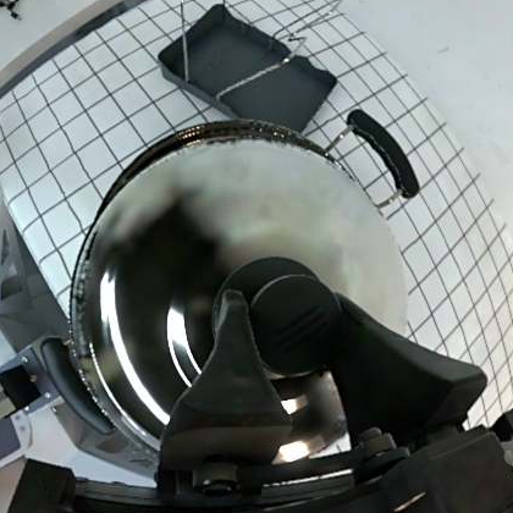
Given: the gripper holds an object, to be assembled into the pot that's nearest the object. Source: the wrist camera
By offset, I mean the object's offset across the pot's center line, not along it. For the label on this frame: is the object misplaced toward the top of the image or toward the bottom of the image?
Bottom
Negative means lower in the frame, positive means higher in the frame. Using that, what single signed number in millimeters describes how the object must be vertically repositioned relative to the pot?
+27.2 mm
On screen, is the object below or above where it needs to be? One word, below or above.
below
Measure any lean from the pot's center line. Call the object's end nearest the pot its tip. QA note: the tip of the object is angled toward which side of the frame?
Left
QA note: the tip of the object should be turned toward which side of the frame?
Right
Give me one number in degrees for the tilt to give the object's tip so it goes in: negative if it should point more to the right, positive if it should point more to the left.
-4°
